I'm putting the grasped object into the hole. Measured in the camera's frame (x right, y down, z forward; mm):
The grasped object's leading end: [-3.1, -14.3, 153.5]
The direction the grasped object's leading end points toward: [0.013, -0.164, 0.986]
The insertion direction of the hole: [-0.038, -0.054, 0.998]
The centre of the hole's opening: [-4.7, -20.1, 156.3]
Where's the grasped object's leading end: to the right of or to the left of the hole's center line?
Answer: Right

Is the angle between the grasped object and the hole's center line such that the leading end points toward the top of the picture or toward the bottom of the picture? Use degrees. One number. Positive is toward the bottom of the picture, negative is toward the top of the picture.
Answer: -6

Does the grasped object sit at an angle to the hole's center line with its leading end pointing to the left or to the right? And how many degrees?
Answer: Right, 3°

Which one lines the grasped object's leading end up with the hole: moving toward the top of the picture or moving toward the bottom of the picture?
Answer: Up
